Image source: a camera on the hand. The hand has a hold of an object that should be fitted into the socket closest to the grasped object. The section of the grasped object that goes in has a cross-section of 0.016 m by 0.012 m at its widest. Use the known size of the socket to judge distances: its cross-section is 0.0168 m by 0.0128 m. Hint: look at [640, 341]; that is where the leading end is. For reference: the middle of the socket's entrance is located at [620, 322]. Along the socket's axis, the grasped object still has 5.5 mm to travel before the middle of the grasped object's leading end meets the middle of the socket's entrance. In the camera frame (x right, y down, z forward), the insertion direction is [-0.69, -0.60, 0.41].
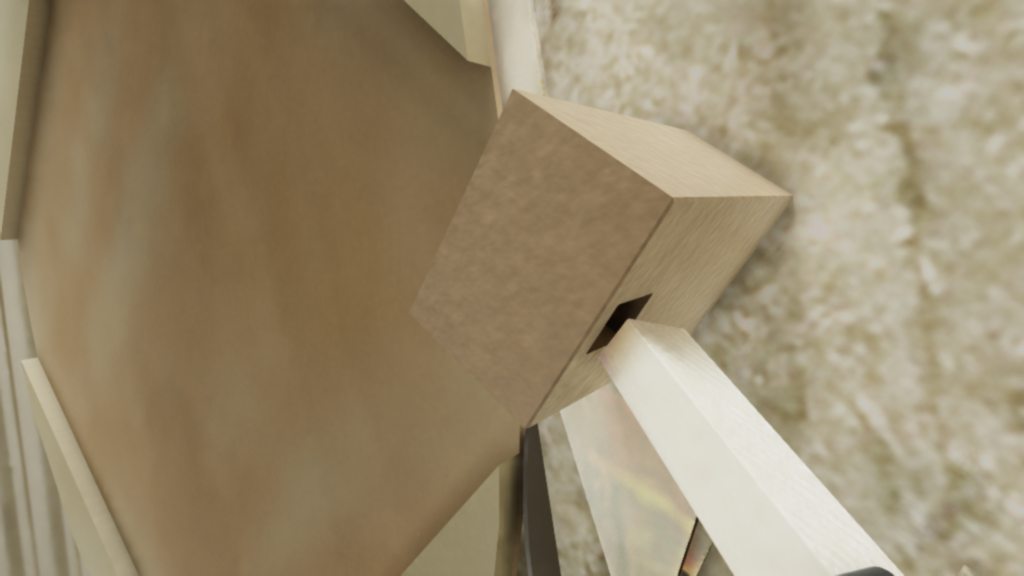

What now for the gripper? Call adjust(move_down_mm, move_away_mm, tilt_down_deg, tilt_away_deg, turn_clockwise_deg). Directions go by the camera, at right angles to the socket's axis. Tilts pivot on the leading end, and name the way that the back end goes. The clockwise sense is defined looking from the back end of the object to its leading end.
adjust(-0.4, 0.0, -12, 25, 0)

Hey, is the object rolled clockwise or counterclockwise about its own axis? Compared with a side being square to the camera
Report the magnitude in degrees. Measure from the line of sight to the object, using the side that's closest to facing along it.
Counterclockwise, 30.4°
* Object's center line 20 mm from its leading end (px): [695, 417]
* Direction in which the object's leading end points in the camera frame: [-0.33, -0.60, 0.72]
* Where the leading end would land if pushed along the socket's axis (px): [619, 324]
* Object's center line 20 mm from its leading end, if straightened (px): [723, 409]
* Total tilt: 27.5°
